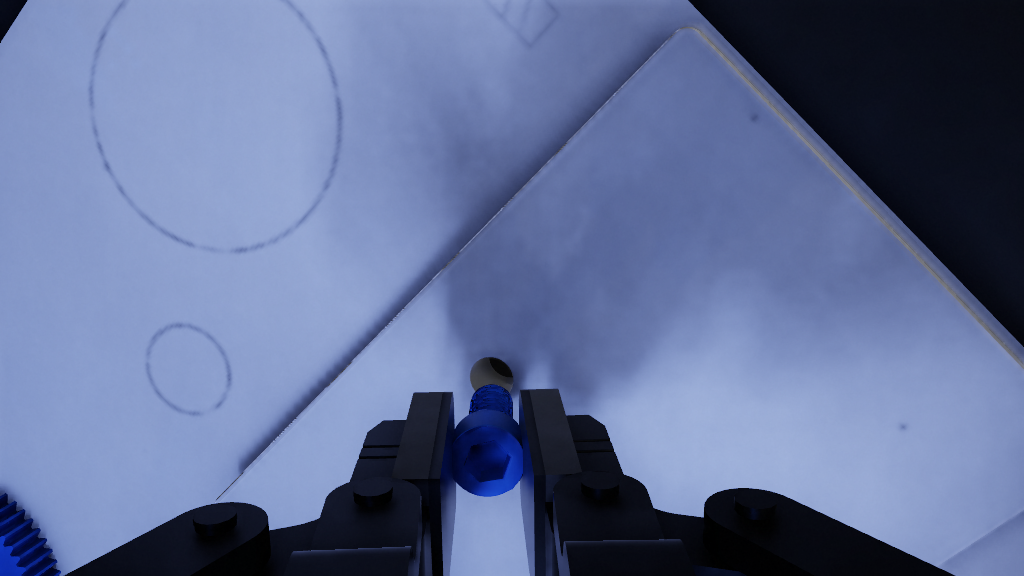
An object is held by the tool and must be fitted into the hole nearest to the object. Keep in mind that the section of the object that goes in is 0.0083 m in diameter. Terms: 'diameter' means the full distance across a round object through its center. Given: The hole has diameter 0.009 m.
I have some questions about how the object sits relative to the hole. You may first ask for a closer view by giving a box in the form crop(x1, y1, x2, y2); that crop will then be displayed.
crop(360, 300, 560, 500)
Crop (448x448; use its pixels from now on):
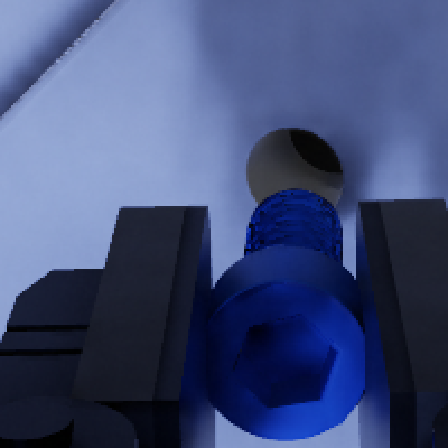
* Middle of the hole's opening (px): (294, 176)
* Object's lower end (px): (295, 231)
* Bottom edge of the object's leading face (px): (295, 276)
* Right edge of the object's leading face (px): (342, 232)
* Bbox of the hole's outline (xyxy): [247, 129, 342, 223]
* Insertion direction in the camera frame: [0.25, -0.23, 0.94]
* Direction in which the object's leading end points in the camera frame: [0.01, -0.22, 0.97]
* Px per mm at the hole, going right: 10.7
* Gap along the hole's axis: 6.1 mm
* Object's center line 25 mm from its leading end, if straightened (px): (205, 347)
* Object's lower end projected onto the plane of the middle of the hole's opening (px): (313, 208)
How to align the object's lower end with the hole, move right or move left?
Left
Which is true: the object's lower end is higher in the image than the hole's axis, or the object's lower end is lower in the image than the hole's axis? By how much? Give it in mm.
Lower, 2.9 mm
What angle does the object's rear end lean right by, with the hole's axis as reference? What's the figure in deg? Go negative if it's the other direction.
14
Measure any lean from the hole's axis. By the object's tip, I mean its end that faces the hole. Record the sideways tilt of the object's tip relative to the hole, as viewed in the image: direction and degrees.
Left, 14°
